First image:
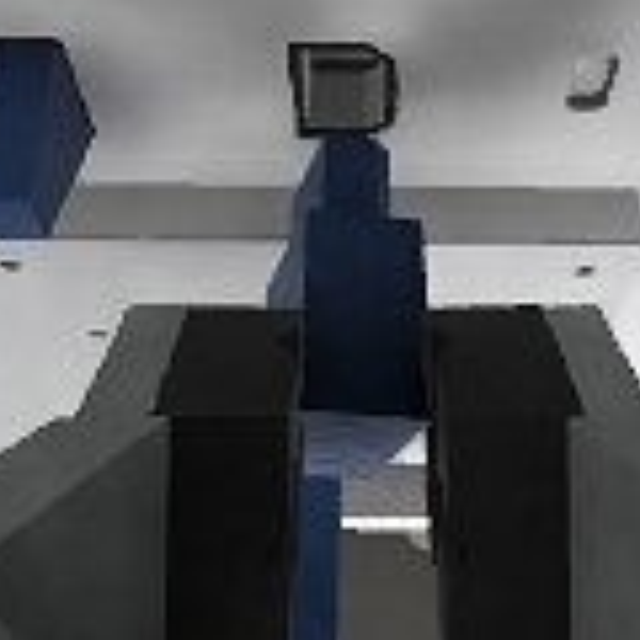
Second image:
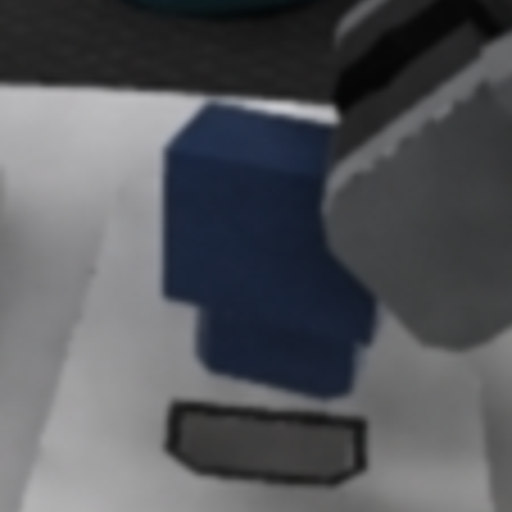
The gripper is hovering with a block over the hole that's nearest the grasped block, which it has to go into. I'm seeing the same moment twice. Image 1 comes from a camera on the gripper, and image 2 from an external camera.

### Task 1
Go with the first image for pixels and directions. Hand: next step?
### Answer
Roll the block 15 deg counterclockwise, as seen from its back end. Then push it straight in.

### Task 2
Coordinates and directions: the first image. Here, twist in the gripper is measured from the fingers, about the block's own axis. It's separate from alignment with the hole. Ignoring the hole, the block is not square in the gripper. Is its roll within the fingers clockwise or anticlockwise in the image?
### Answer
Clockwise

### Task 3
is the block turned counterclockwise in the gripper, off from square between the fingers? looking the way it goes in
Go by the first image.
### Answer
no
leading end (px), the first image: [340, 172]
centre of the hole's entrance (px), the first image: [344, 93]
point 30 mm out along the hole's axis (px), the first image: [338, 389]
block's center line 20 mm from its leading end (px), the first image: [338, 385]
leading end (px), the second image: [277, 366]
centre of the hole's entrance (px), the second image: [267, 443]
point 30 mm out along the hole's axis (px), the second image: [290, 185]
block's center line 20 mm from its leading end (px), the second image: [290, 189]
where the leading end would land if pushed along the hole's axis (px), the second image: [270, 442]
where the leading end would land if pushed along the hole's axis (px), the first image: [342, 92]

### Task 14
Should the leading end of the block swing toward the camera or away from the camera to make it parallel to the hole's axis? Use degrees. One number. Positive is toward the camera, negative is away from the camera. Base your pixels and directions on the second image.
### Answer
1

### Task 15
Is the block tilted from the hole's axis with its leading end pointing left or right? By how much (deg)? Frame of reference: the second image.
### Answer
right, 1 deg

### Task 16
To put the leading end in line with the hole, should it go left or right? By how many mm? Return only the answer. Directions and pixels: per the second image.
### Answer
0 mm

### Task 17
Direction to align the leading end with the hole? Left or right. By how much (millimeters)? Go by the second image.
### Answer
0 mm
